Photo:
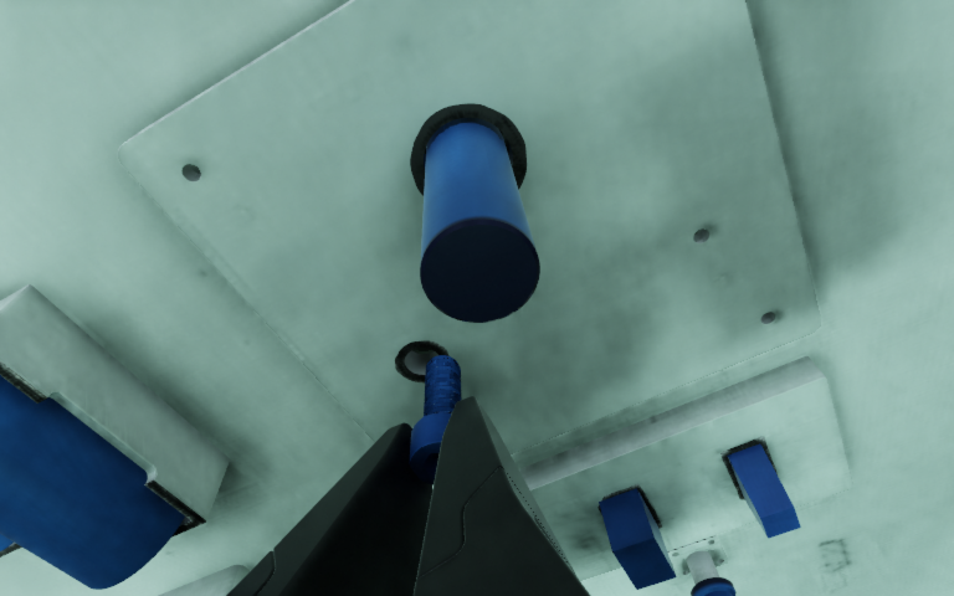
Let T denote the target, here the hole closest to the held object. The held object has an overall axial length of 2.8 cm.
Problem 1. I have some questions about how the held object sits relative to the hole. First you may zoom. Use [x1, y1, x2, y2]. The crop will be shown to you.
[370, 290, 540, 460]
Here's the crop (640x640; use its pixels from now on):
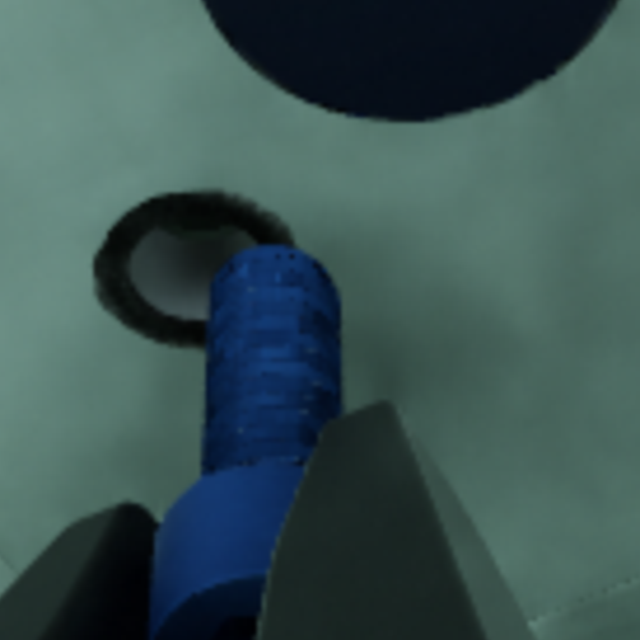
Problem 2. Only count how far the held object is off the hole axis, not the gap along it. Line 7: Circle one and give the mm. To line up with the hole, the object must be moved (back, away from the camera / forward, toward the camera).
Back, away from the camera, 2.0 mm
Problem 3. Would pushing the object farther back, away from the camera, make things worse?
No
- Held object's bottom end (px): (275, 296)
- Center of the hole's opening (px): (198, 273)
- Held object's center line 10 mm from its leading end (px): (273, 412)
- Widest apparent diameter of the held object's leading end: 132 px
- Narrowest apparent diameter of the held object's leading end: 101 px
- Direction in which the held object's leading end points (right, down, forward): [-0.04, -0.55, 0.83]
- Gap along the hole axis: 4.6 mm
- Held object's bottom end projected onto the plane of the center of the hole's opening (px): (274, 248)
